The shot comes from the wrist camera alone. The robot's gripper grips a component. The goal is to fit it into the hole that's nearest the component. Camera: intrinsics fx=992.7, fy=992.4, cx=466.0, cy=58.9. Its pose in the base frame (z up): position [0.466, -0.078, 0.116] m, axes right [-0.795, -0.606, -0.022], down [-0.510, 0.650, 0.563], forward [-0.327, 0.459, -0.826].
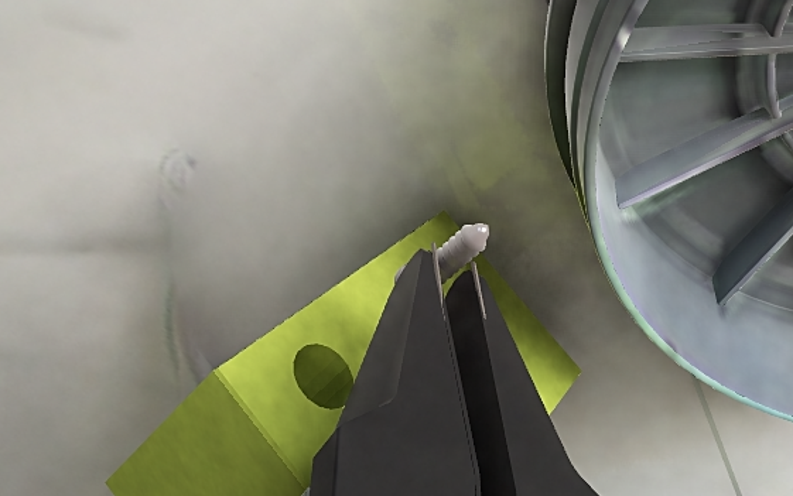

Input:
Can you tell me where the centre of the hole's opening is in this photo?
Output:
(323, 375)
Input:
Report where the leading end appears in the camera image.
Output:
(410, 293)
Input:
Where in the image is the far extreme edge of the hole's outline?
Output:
(342, 358)
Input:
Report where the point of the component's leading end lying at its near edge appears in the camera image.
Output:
(397, 305)
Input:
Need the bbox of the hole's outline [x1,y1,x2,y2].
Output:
[293, 343, 353, 409]
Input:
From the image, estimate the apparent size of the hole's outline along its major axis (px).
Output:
72
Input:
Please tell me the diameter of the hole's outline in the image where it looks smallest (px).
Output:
53
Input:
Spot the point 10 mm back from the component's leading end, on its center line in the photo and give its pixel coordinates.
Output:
(460, 249)
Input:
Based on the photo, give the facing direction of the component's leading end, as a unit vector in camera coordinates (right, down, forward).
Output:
[-0.59, 0.61, 0.53]
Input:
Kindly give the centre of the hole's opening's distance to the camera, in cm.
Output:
12.6 cm
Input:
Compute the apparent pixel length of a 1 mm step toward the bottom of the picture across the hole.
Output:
8.4
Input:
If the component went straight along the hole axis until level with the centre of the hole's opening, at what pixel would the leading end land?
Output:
(347, 352)
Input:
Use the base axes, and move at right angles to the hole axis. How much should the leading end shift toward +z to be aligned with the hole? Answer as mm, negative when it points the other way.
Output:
4.9
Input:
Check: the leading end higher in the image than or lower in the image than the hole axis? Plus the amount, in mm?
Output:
0.2 mm higher
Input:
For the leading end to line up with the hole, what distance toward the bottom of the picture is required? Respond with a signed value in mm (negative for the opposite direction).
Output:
0.2
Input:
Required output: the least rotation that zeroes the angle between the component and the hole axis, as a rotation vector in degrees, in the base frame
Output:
[4, 0, -1]
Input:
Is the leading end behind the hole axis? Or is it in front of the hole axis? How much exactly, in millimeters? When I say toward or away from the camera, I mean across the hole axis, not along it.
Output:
5.5 mm behind
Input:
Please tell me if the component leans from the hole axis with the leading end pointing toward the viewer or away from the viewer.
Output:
away
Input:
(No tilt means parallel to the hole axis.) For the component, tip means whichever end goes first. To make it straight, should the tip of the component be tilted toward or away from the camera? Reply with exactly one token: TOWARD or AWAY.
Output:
TOWARD
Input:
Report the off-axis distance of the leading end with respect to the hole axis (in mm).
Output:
5.6
